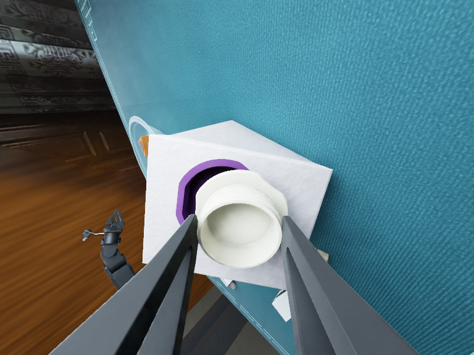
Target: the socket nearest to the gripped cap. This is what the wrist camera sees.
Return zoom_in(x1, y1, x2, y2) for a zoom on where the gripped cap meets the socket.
zoom_in(160, 90, 370, 300)
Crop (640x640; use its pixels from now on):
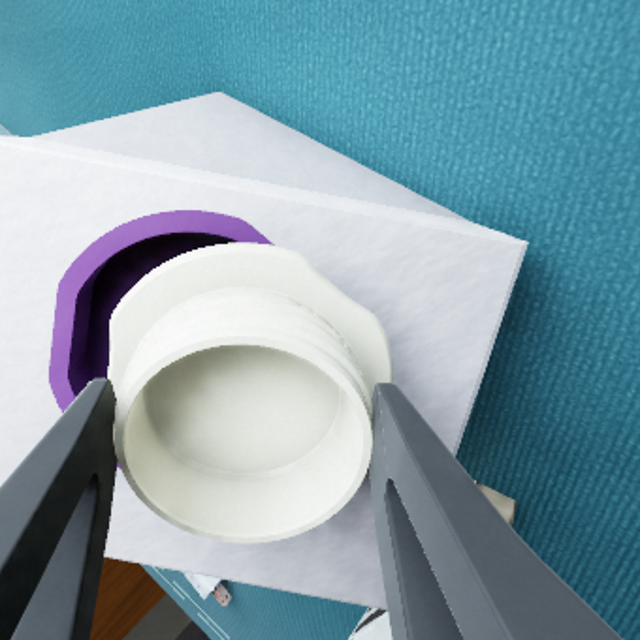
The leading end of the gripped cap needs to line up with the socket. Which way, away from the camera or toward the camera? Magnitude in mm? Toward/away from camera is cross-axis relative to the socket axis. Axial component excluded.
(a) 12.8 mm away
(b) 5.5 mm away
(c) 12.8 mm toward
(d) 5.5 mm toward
b
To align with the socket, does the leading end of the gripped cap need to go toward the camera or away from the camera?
away
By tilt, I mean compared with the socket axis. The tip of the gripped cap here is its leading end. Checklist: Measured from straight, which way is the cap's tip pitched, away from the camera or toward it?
The tip is pitched 7° toward the camera.
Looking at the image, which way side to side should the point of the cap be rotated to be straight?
Right
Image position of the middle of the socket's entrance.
(192, 359)
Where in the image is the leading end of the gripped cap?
(243, 378)
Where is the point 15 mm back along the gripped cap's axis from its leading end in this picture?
(242, 422)
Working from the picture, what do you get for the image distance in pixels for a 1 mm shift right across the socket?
3.9
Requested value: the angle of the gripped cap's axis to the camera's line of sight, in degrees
33
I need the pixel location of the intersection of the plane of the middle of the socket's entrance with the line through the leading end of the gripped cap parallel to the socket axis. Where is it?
(245, 349)
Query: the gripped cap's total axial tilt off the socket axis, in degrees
7
